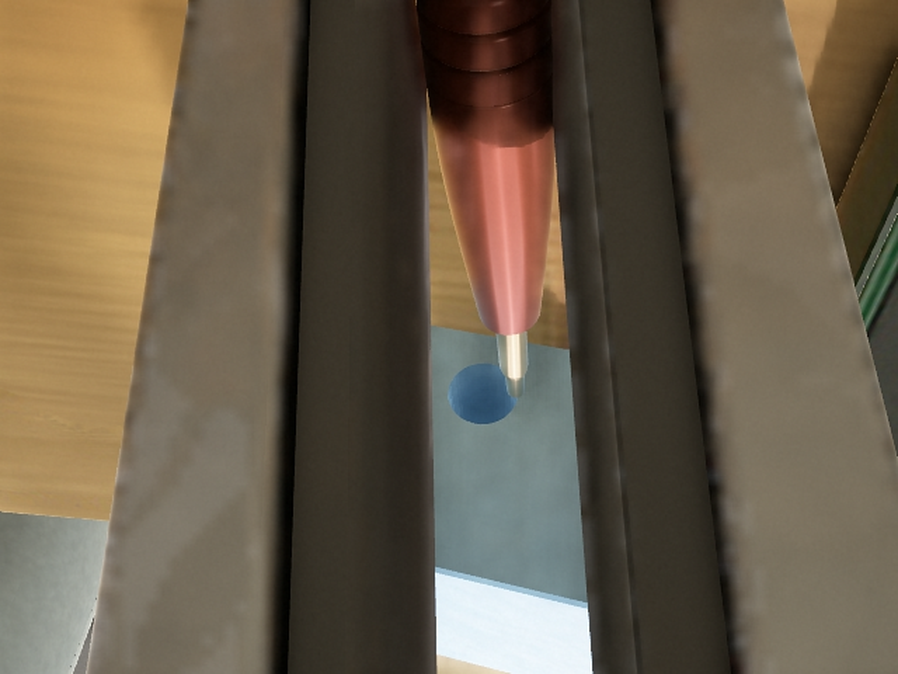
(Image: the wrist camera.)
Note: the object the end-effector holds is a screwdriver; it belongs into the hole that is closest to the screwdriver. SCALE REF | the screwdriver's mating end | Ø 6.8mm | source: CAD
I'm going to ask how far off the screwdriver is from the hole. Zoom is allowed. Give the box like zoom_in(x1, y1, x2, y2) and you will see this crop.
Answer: zoom_in(340, 210, 640, 510)
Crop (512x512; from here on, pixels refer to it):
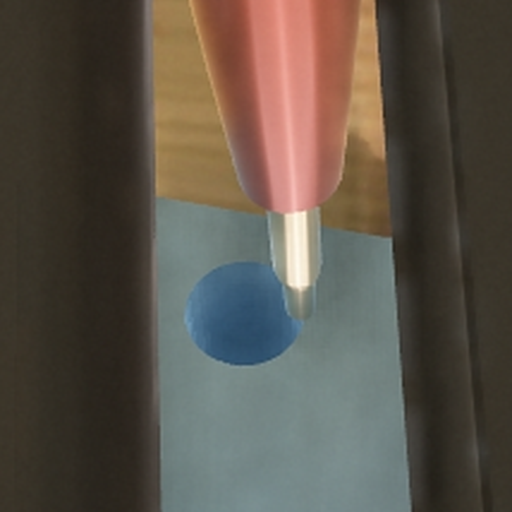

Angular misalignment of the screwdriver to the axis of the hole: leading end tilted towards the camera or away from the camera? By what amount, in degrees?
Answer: 0 degrees

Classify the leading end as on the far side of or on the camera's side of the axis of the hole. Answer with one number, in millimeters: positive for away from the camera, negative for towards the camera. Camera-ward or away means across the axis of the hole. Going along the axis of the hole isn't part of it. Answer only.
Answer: -1.9

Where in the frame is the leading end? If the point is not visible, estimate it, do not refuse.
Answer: (301, 320)

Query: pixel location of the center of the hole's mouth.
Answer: (244, 312)

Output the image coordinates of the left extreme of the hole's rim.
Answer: (184, 315)

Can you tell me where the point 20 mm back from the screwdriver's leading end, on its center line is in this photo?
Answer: (289, 164)

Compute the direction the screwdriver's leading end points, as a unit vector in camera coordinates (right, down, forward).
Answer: [0.10, 0.54, 0.83]

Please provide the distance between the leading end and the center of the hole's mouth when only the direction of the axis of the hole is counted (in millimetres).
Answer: 1.7

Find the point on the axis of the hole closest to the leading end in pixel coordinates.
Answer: (243, 301)

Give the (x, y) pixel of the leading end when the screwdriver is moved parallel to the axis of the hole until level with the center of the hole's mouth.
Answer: (302, 331)
